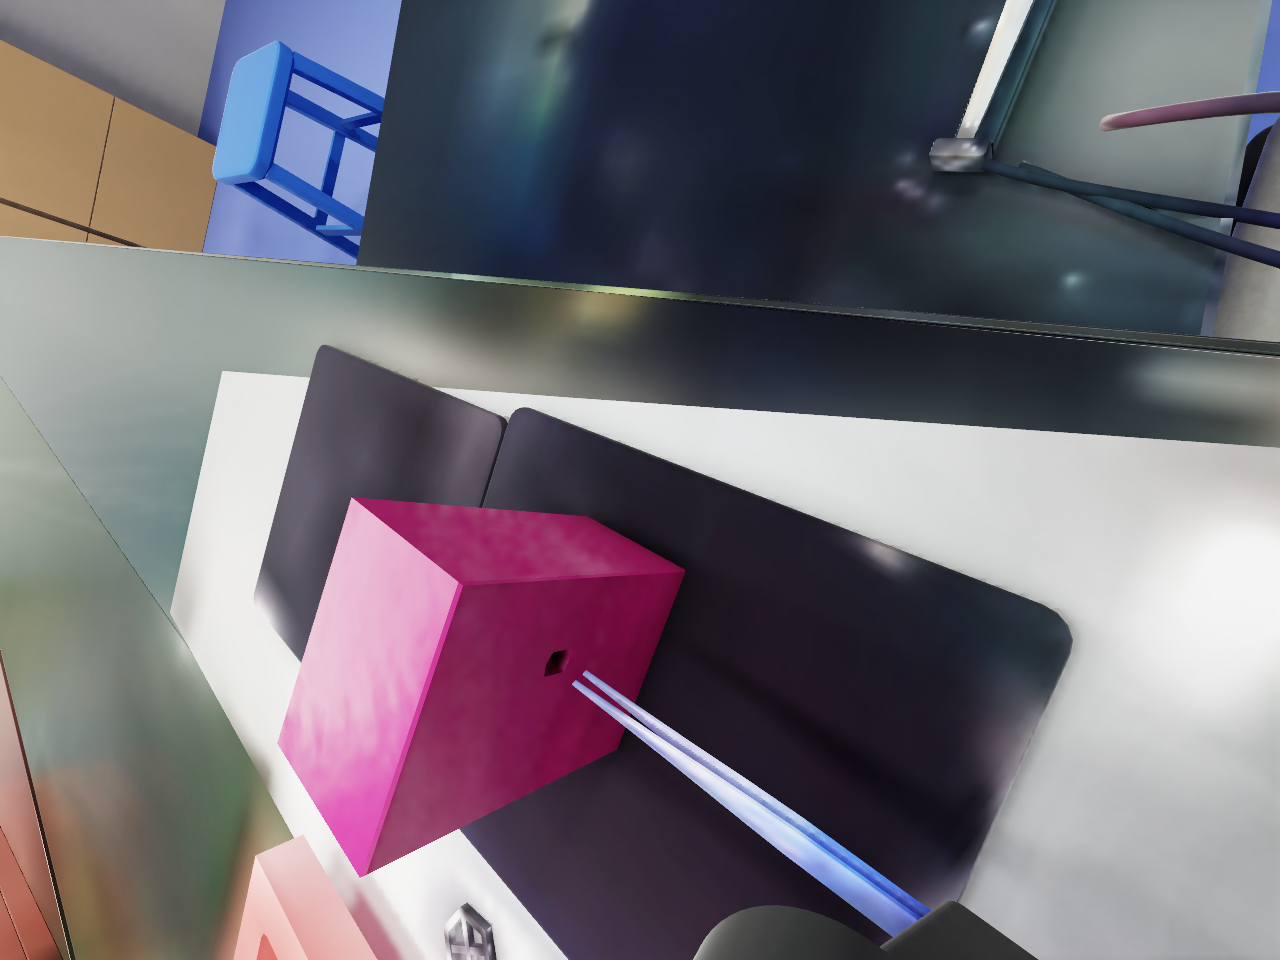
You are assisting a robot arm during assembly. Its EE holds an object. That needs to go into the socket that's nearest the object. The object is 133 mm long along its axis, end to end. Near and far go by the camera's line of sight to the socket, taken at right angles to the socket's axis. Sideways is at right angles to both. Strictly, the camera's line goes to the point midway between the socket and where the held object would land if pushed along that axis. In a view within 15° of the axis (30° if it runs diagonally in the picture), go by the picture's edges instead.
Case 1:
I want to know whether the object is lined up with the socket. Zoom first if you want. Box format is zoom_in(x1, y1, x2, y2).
zoom_in(530, 590, 750, 810)
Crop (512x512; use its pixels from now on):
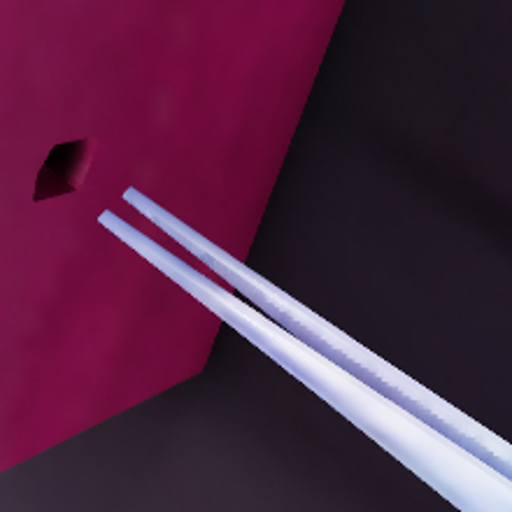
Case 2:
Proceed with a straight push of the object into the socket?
Not yet. Tilt the object's back end 10° toward the viewer, pivoting on its leading end. Move the object 5 mm away from the viewer. Then guide it straight in.
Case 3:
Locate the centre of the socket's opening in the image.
(64, 168)
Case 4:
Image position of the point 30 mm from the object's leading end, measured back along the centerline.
(401, 418)
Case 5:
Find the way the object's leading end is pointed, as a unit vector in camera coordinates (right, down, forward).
[-0.81, -0.42, 0.42]
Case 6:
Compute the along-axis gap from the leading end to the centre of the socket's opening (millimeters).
10 mm
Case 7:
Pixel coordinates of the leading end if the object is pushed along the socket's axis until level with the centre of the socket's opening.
(42, 147)
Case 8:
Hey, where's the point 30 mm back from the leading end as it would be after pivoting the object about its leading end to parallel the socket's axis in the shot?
(387, 420)
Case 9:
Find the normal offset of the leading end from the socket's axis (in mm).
5 mm
